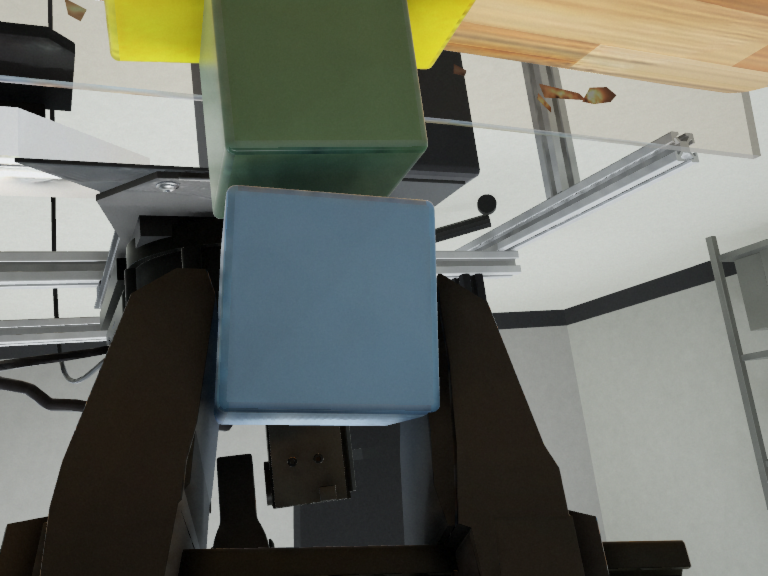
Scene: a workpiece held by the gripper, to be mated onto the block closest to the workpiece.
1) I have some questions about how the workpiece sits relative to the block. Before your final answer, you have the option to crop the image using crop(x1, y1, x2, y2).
crop(180, 60, 610, 490)
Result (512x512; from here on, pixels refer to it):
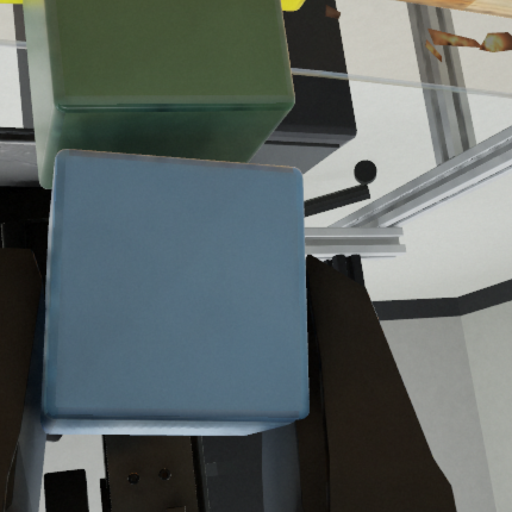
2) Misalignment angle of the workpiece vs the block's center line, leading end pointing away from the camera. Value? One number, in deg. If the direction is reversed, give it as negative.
1
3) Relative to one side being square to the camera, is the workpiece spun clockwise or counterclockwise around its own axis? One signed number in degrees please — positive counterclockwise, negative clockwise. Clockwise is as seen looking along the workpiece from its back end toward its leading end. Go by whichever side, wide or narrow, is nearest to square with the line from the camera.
-8
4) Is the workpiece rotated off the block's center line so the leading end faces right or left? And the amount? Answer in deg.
7° right
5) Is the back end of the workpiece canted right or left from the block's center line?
left
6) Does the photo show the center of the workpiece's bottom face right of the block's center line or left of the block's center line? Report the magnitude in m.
0.0002 m right
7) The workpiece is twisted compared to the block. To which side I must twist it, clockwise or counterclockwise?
Clockwise
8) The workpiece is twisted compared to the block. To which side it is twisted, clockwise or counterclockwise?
Counterclockwise
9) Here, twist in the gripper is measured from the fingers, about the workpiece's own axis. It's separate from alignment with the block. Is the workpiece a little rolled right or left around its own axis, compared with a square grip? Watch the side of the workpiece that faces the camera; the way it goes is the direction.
right
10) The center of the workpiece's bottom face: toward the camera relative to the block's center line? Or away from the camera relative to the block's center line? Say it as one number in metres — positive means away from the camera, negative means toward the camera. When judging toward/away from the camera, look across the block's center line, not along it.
-0.0001
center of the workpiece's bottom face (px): (165, 194)
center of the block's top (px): (159, 152)
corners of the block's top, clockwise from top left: (54, 107), (301, 105), (235, 184), (38, 192)
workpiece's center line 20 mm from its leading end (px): (163, 347)
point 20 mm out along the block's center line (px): (176, 301)
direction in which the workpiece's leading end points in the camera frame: [0.00, -0.97, 0.24]
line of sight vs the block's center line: 70°
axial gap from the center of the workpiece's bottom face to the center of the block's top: 0.0058 m
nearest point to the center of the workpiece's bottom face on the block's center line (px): (164, 194)
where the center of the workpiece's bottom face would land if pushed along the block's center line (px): (160, 152)
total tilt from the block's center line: 7°
